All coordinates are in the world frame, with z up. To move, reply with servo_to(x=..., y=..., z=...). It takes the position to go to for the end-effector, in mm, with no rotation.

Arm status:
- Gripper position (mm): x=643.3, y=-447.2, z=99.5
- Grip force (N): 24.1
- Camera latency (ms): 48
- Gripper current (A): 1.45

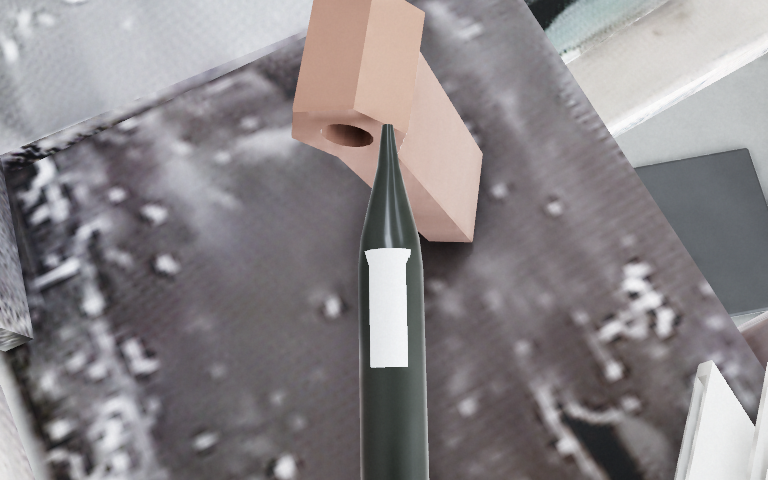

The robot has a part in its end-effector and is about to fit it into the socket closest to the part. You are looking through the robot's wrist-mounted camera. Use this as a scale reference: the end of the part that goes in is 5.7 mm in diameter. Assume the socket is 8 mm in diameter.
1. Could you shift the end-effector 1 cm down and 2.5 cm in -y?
servo_to(x=643.3, y=-472.2, z=89.5)
